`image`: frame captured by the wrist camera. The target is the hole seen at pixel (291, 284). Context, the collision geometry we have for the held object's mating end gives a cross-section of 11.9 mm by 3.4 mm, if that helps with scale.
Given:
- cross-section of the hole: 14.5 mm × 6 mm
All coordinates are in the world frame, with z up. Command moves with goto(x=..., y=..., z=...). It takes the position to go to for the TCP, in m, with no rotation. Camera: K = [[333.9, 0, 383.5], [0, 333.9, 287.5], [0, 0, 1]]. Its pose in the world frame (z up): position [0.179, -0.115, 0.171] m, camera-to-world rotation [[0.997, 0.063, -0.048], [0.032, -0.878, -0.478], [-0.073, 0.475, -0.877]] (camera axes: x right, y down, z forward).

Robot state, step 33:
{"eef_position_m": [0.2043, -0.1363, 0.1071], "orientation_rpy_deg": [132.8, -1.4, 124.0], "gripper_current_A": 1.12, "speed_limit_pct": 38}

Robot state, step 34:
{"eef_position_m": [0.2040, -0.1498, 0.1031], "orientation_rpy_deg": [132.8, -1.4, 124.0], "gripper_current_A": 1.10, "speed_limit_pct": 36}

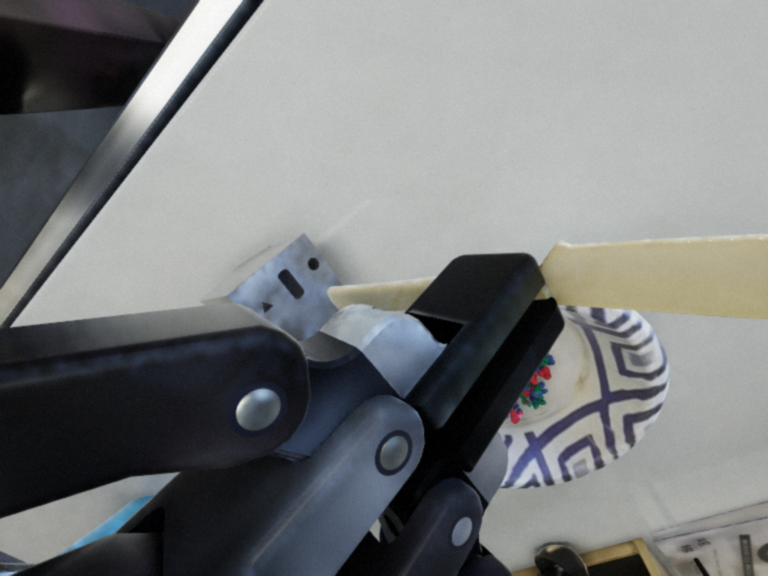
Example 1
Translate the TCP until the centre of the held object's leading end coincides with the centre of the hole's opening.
goto(x=0.1817, y=-0.1526, z=0.0872)
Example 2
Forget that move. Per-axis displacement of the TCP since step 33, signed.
[-0.0003, -0.0135, -0.0040]
